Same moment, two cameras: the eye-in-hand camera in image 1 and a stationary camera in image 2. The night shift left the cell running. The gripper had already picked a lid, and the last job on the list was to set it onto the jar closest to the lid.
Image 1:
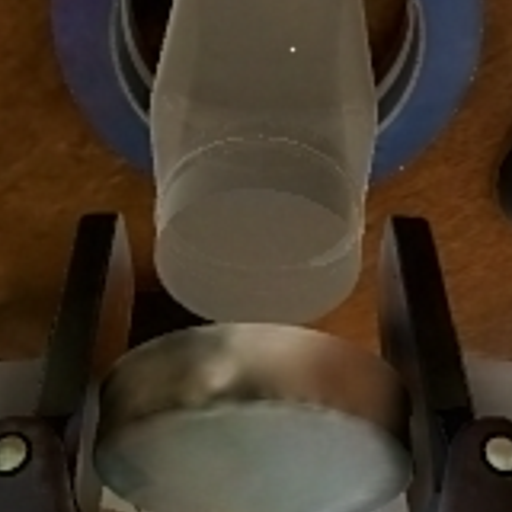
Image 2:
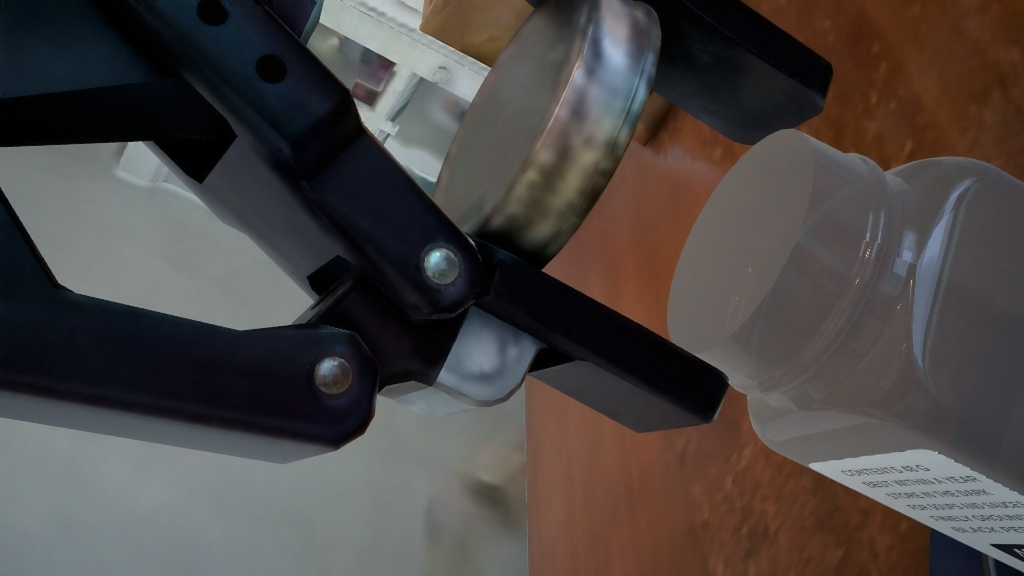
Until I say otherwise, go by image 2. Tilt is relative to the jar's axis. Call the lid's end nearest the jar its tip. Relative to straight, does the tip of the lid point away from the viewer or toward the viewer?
away
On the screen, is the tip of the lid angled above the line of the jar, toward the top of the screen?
No
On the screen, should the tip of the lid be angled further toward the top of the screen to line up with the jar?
Yes
